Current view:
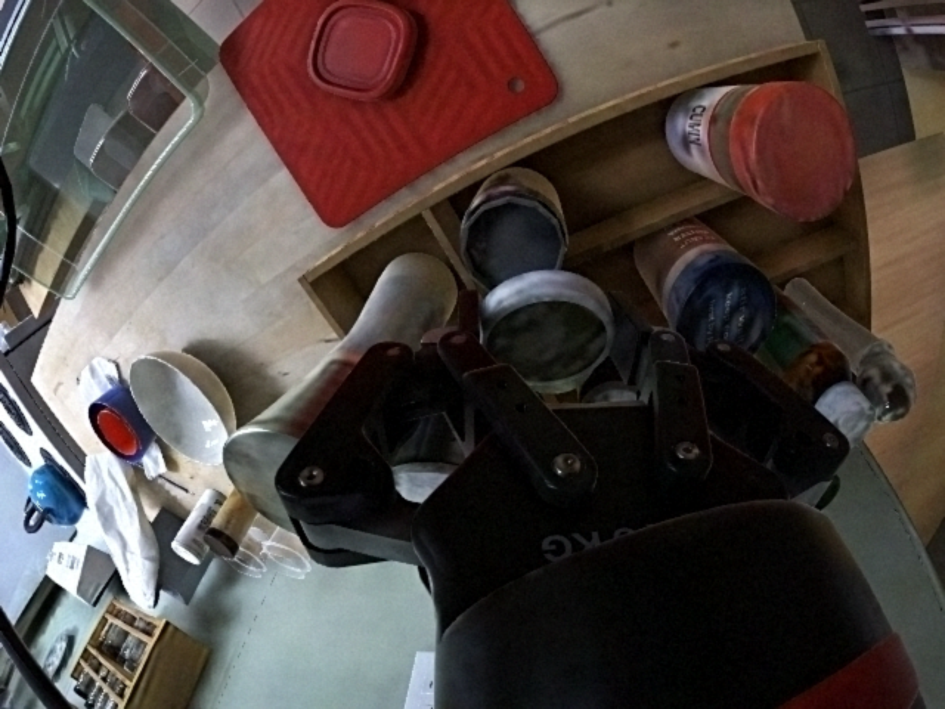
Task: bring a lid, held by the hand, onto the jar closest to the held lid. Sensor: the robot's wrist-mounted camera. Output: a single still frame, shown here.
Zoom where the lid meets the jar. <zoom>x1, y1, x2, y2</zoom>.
<zoom>360, 110, 700, 450</zoom>
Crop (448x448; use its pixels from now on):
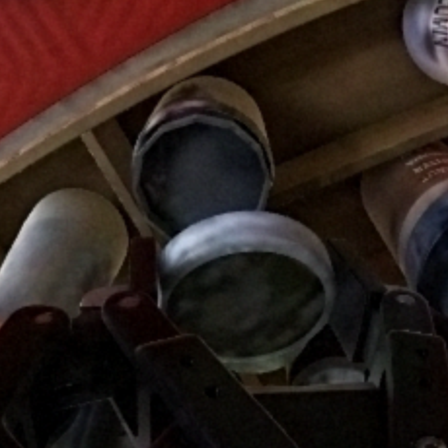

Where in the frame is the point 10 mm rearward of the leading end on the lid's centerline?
(245, 305)

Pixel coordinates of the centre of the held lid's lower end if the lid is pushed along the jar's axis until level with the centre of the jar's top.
(239, 232)

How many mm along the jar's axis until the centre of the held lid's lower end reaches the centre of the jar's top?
37 mm

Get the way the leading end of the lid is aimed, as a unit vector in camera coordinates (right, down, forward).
[0.01, -0.77, 0.64]

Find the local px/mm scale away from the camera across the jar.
2.7

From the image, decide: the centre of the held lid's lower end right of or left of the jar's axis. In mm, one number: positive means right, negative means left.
14

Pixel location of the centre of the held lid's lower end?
(241, 280)

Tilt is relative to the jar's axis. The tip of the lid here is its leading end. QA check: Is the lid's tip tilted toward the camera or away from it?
The tip is tilted 18.0° toward the camera.

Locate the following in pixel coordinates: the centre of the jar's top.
(200, 186)

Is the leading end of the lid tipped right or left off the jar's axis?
left

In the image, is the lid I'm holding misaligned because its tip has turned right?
No

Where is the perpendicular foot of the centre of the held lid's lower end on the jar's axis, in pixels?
(194, 225)

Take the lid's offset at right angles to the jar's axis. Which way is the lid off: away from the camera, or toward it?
away
